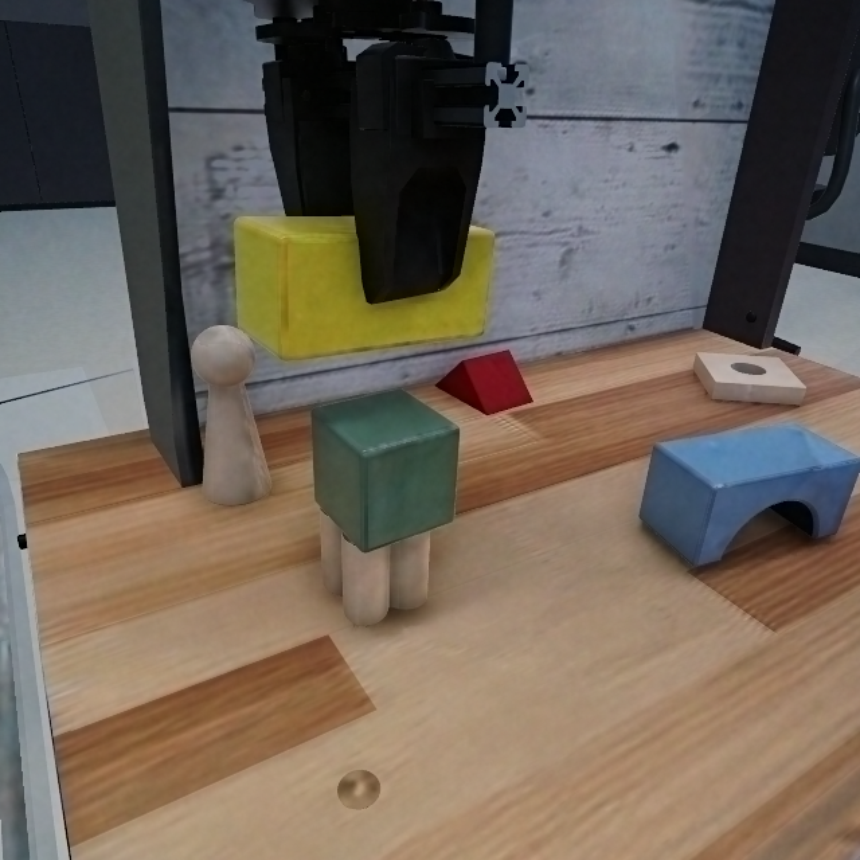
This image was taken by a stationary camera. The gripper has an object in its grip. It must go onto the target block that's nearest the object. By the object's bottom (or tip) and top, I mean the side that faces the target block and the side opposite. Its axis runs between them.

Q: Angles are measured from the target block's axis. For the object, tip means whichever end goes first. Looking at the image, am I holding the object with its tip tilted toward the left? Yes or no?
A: Yes
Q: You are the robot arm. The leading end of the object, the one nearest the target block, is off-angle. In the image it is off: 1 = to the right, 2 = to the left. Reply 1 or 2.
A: 2
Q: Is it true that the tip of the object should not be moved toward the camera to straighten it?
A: Yes
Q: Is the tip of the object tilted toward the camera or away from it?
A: toward
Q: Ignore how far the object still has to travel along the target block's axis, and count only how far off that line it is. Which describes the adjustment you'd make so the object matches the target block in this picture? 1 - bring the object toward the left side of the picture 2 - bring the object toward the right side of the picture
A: 2
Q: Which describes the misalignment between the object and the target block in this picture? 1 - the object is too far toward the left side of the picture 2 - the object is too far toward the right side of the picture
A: 1
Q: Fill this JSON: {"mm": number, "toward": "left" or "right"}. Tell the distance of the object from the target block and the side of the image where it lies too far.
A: {"mm": 4.8, "toward": "left"}
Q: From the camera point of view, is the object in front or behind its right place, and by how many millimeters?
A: Behind, 19.3 mm
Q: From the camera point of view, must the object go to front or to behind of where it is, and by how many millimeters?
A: To front, 19.3 mm
